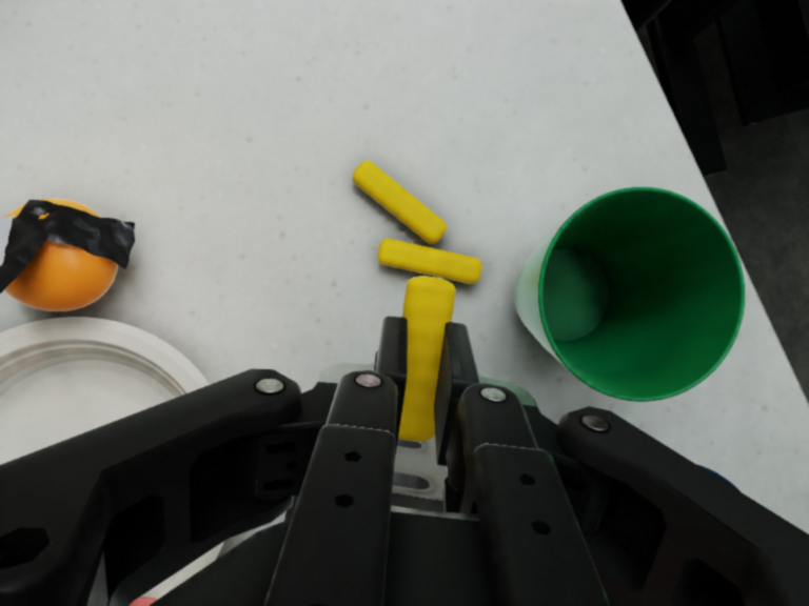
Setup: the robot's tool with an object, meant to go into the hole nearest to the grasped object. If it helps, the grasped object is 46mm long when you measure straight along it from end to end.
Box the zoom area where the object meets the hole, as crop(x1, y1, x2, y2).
crop(230, 276, 560, 606)
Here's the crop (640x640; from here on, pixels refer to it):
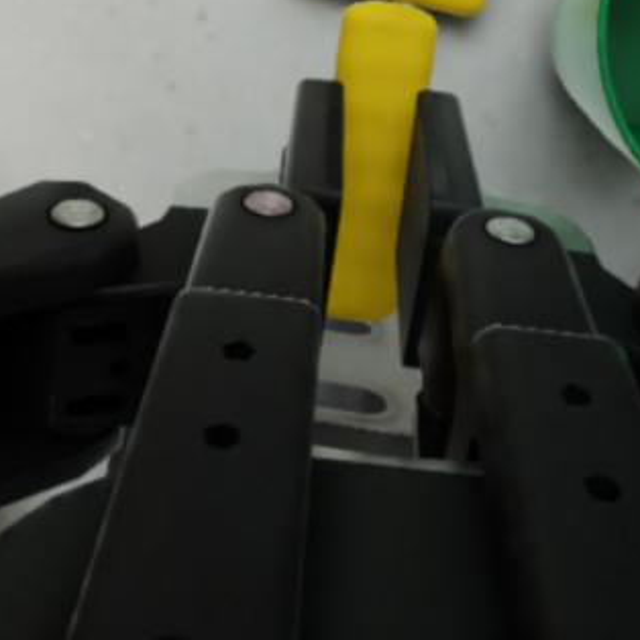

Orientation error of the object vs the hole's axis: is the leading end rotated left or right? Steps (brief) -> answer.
Leading end at (349, 316)
30 mm back along its center line: (378, 111)
If it were straight, that would be at (385, 111)
The difference has a component of 7.2 px left
At about 6.99 px/mm, that's 7.2 / 6.99 = 1.0 mm
Its tail end leans asin(1.0 / 30) = 2° that way, so its leading end points right
Final answer: right

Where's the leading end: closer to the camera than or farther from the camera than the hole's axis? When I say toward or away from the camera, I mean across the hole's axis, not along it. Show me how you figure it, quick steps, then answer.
Leading end at (349, 316), hole at (334, 396)
Gap along the axis ≈ 13.0 mm
Pushed straight in, it lands at (334, 404)
Its miss has a component of 8.8 px closer to the camera
Scale that way ≈ 2.3 px/mm
Offset = 8.8 / 2.3 = 3.8 mm
Final answer: closer

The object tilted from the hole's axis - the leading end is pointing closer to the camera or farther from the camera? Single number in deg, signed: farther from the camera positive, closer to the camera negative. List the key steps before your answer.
If it were straight, the object would be seen about 76° from end-on
It's seen about 72° from end-on
Its tail end leans 76 - 72 = 4° closer to the camera, so its leading end points farther from the camera
Final answer: 4

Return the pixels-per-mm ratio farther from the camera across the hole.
2.2
